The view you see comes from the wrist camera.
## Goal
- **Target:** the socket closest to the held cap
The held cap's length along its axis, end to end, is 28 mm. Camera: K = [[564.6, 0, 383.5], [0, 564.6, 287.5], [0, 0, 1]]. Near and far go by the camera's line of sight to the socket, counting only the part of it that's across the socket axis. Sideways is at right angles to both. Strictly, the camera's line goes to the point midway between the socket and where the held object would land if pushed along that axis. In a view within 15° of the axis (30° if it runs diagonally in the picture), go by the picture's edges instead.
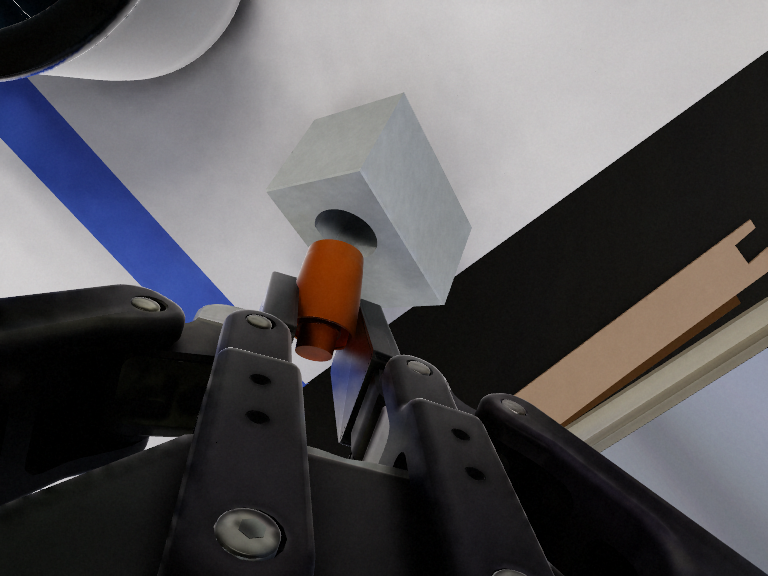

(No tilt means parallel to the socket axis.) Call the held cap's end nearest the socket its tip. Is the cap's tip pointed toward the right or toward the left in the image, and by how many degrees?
Toward the left, 13°
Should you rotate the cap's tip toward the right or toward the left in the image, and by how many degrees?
Toward the right, 13°
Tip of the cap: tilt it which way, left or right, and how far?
13° to the right
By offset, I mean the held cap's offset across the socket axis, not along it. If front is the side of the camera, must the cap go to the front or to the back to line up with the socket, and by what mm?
To the back, 3.0 mm.
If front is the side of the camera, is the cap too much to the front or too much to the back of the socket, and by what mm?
Too much to the front, 3.0 mm.
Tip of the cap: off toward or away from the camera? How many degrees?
Toward, 3°
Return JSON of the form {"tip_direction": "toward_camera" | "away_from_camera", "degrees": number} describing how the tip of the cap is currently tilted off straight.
{"tip_direction": "toward_camera", "degrees": 3}
